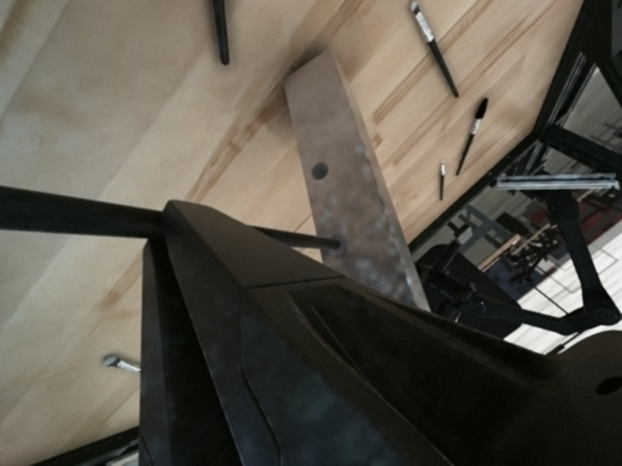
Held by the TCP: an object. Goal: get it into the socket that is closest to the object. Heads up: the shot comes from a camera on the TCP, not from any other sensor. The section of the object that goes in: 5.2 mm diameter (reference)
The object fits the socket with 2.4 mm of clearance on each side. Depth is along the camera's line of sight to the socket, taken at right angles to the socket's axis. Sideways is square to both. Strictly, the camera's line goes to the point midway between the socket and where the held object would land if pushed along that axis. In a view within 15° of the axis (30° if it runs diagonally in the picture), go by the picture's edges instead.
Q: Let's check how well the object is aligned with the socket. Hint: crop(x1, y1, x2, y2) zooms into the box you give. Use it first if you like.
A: crop(290, 210, 390, 310)
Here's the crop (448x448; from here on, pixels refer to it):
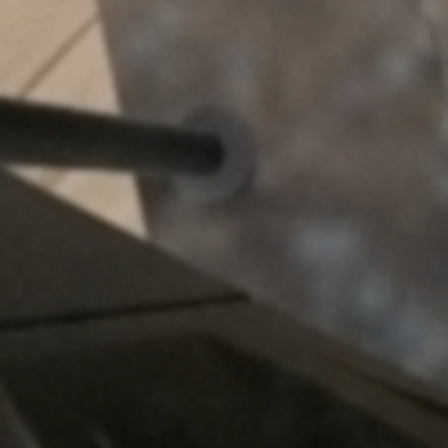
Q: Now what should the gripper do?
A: Tilt the object's rear end 9.9° up in the image, pivoting on its leading end. Then guide it straight in.
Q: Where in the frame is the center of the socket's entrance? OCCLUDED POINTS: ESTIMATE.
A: [212, 151]
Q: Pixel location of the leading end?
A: [214, 154]
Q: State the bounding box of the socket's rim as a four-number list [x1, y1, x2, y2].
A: [168, 104, 258, 200]
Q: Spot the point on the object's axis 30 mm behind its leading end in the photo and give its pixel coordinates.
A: [38, 136]
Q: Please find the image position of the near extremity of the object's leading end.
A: [231, 163]
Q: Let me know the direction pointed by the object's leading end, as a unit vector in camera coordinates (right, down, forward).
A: [0.56, 0.09, 0.82]
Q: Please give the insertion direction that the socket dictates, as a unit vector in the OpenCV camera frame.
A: [0.48, 0.24, 0.84]
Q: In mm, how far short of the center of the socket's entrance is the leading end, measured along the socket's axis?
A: 0.6 mm
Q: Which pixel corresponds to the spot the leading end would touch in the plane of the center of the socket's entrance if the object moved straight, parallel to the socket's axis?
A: [216, 155]
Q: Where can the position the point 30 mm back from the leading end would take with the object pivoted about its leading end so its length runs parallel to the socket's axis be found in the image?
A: [67, 80]
